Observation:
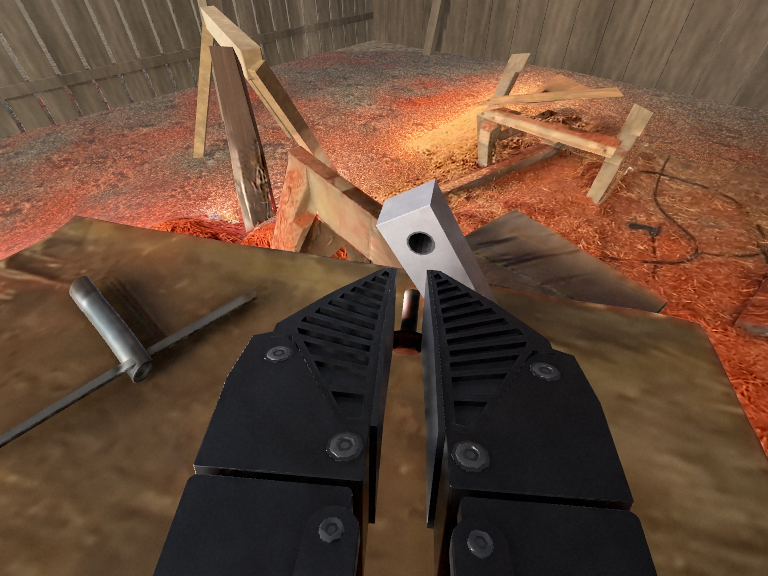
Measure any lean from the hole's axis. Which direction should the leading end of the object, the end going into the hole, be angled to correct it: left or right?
right

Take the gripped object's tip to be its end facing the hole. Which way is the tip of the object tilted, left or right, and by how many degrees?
Left, 6 degrees

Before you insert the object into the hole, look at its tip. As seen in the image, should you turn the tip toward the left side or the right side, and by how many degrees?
The right side, 6 degrees

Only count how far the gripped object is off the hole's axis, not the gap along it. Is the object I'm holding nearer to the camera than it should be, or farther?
It's farther than it should be.

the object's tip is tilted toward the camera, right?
yes

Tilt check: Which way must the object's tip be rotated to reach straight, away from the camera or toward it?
The tip must be rotated 19° away from the camera.
